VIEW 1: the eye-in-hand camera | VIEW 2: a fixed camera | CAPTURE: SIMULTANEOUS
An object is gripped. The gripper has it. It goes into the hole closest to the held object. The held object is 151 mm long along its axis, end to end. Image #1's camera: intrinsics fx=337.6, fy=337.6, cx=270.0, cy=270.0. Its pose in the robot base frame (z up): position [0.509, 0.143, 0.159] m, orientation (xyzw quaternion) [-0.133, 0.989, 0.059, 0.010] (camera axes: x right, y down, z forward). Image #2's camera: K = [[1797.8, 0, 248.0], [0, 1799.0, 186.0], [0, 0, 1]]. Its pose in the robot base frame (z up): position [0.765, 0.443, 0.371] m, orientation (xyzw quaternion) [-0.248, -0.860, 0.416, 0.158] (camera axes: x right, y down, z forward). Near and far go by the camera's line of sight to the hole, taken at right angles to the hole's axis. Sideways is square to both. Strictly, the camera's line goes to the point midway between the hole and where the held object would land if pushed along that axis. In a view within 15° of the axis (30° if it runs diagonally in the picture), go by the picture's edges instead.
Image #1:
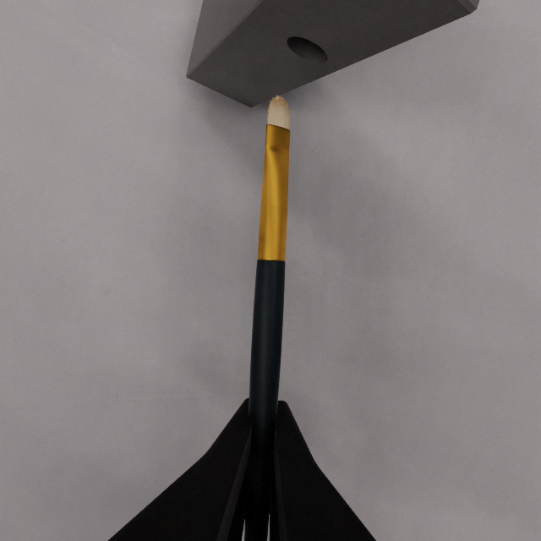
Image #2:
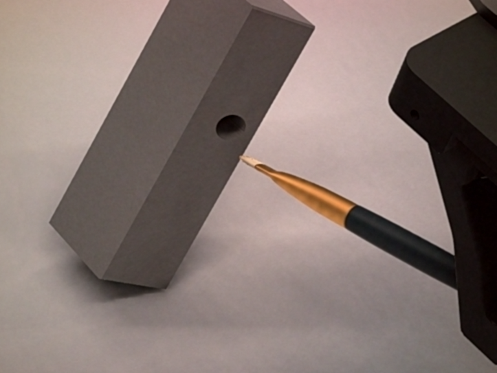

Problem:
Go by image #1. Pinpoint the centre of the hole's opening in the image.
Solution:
[307, 50]
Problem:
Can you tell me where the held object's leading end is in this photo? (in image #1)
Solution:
[280, 95]
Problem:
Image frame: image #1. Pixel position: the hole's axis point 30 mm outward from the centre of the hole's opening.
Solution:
[275, 170]
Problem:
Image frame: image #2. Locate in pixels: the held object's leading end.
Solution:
[240, 156]
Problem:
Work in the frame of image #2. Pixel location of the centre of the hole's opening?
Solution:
[230, 127]
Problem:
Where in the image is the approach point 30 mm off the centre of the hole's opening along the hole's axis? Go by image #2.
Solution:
[290, 182]
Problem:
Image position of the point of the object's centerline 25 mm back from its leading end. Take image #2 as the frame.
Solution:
[305, 191]
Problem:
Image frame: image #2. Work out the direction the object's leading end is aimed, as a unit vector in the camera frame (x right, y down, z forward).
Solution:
[-0.72, -0.40, 0.56]
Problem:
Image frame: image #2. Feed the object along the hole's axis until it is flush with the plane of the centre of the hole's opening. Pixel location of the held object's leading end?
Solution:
[219, 136]
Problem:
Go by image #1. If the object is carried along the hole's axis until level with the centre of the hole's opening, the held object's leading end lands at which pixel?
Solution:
[292, 50]
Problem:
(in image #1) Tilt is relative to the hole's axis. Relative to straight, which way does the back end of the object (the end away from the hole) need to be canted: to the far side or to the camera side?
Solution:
Far side
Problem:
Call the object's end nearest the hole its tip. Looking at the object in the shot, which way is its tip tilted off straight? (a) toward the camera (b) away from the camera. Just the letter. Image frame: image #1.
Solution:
b
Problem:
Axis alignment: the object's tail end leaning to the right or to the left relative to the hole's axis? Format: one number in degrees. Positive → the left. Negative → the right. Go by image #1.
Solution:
-12
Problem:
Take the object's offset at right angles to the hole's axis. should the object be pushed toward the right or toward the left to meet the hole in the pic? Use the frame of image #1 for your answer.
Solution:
toward the right
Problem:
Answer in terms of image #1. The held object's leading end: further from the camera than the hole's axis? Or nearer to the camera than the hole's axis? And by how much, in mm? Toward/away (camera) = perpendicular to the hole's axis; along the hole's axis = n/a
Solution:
2.2 mm further
